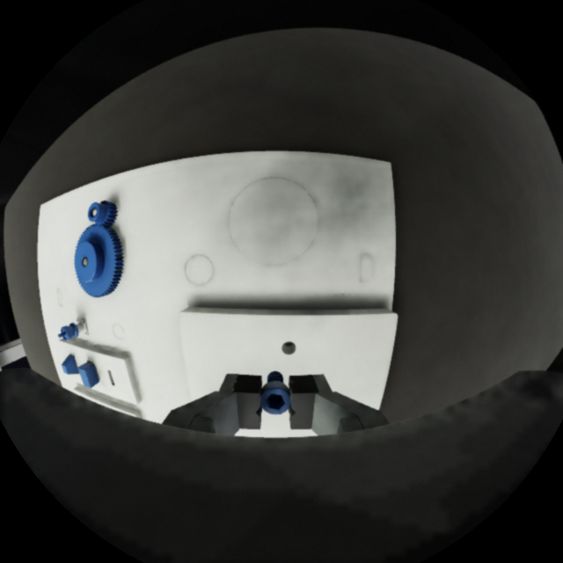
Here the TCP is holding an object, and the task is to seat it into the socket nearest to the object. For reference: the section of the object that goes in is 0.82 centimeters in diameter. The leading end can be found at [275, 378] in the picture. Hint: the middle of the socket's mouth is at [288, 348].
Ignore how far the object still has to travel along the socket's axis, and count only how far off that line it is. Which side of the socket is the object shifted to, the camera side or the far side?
The far side, 3 mm.

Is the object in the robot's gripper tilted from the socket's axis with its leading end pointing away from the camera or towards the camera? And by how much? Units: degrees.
12° away

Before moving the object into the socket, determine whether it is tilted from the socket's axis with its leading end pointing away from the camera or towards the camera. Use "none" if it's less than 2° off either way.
Away

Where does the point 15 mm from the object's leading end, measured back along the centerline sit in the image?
[275, 389]

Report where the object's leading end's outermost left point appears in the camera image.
[267, 378]

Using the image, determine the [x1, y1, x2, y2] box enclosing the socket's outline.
[282, 341, 295, 354]

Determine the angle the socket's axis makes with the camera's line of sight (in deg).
24

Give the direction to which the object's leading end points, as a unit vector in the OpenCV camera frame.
[-0.02, 0.09, 1.00]

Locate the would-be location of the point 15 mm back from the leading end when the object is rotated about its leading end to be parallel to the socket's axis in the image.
[274, 394]

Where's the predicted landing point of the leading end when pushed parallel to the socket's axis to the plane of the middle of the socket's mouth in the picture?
[276, 352]
